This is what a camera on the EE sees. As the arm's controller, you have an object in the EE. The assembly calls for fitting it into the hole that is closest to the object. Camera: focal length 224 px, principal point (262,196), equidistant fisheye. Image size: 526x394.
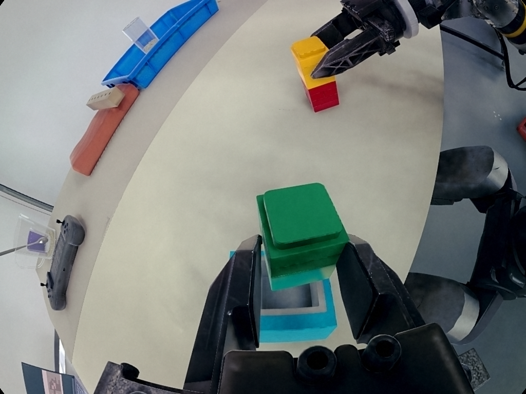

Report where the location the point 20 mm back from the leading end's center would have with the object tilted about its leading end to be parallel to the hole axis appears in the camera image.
(297,235)

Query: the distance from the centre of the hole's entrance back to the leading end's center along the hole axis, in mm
33.4

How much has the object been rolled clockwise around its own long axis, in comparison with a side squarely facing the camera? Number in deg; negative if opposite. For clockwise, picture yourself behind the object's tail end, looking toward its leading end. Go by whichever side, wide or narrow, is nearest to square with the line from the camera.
-22

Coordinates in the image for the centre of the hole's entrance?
(288,282)

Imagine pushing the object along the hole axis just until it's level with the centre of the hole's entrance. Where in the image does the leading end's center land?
(291,285)

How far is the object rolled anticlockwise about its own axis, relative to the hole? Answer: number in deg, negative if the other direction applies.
10

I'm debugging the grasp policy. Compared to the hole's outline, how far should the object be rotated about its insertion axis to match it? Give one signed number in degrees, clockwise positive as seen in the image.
10°

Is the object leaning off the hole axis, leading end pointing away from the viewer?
Yes

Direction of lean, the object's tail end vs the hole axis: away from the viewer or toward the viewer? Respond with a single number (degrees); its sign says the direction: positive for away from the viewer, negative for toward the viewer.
-7

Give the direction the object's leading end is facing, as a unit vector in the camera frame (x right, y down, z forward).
[0.05, 0.66, 0.75]

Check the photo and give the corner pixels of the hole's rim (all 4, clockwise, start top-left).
(260,260), (312,258), (319,306), (260,309)

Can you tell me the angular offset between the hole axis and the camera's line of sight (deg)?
27

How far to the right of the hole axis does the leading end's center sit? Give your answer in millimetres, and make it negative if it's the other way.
2.1

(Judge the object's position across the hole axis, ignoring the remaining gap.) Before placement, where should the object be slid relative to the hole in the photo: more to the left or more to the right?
It should be slid more to the left.

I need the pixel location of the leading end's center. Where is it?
(294,258)

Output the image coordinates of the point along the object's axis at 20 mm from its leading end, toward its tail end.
(297,240)

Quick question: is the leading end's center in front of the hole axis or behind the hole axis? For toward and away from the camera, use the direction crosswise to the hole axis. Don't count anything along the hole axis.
In front

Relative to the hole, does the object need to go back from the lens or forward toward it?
Back from the lens, 1.6 mm.
